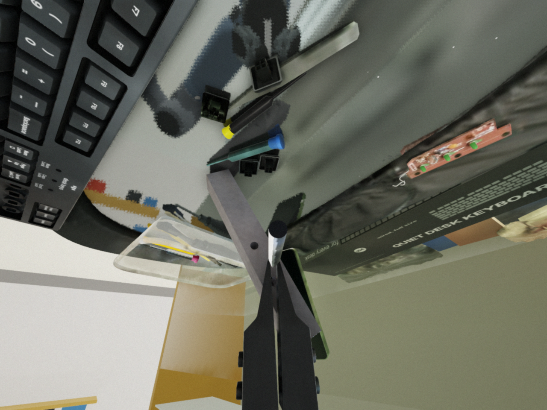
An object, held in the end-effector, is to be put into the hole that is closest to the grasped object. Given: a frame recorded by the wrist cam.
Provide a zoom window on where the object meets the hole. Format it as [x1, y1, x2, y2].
[240, 210, 340, 310]
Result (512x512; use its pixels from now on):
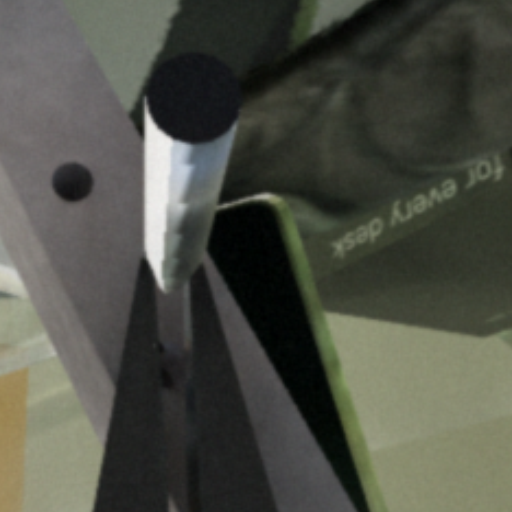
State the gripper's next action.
Tilt the object's back end 10° right and 9° toward the top of the picture, pivoting on its leading end. Move the object 0.51 cm right and 0.25 cm toward the bottom of the picture. Then guide it straight in.
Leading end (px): (171, 280)
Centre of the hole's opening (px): (170, 365)
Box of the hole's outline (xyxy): [148, 341, 192, 388]
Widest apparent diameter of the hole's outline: 47 px
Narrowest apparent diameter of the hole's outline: 43 px
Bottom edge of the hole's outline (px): (170, 388)
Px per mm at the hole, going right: 7.4
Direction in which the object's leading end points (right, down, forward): [-0.02, 0.44, 0.90]
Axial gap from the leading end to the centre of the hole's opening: 2.51 cm
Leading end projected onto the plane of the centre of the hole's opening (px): (132, 343)
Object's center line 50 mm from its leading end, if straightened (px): (304, 63)
